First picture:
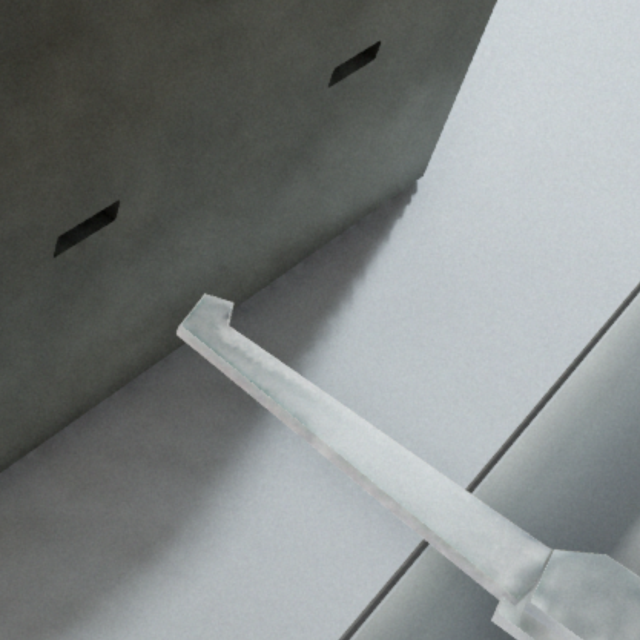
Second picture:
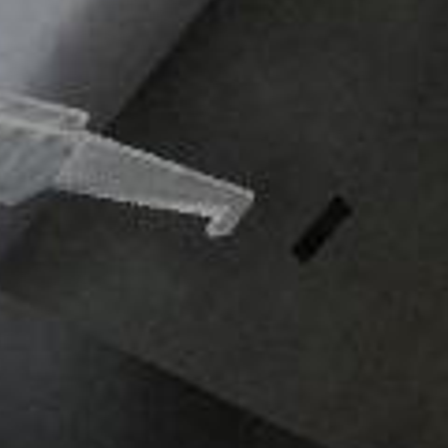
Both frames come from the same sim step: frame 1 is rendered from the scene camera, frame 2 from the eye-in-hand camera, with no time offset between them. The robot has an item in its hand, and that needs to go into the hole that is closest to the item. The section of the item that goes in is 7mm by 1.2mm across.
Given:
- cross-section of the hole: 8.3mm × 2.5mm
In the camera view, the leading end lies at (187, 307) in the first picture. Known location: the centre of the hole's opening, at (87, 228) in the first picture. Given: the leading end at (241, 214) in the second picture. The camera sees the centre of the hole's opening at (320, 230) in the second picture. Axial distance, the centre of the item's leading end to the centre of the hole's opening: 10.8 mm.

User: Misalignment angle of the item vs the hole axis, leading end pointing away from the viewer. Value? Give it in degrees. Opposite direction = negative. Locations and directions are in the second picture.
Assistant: 3
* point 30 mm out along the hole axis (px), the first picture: (366, 427)
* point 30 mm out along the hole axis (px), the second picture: (156, 198)
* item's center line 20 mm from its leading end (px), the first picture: (375, 441)
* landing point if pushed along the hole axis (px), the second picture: (296, 224)
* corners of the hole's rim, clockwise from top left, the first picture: (57, 237), (120, 198), (115, 219), (53, 258)
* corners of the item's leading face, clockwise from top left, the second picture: (255, 190), (262, 198), (227, 237), (220, 229)
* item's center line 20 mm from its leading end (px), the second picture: (135, 193)

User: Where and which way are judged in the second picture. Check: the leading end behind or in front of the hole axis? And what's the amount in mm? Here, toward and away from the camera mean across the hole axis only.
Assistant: behind, 3.1 mm

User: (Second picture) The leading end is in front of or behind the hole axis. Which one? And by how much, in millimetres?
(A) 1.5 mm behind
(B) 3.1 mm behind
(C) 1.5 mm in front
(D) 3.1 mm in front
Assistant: B
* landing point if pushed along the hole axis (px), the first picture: (95, 241)
